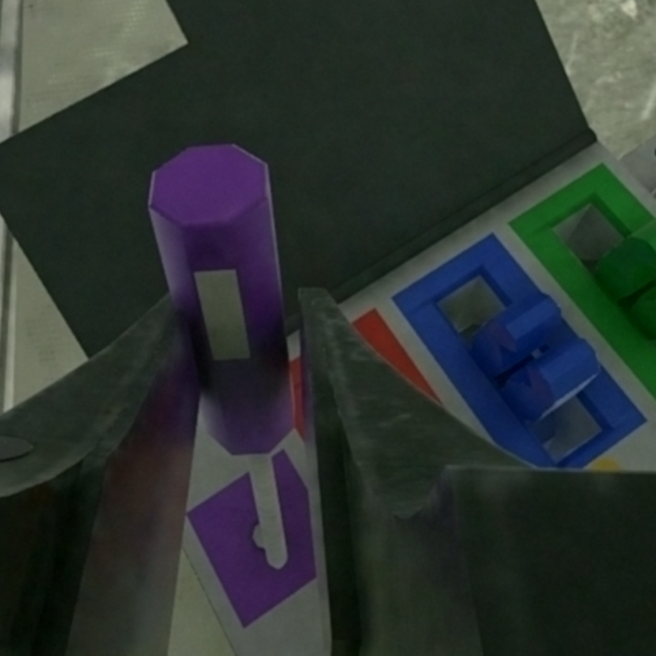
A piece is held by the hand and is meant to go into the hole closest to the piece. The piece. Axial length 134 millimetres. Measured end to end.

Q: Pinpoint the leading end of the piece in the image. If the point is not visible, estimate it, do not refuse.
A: (278, 563)
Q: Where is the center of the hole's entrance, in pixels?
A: (264, 534)
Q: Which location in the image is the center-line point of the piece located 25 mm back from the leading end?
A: (270, 518)
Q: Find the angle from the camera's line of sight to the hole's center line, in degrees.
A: 6
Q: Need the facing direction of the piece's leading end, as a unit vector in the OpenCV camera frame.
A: [0.08, 0.75, 0.65]
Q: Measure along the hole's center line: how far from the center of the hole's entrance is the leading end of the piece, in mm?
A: Unclear when looking along the axis: about 13 to 40 mm. A look from the side would settle it.
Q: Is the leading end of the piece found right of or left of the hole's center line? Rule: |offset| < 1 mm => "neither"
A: Right
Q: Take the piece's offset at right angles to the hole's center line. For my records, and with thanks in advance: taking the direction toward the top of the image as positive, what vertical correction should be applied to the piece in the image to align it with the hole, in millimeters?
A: +8.0 mm
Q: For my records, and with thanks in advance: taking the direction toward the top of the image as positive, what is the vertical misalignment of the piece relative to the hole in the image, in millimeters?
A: -8.0 mm
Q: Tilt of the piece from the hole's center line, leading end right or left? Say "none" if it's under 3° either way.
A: none
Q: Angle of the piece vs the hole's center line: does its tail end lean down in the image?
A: No
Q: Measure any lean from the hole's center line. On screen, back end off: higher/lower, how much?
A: Higher, 20°
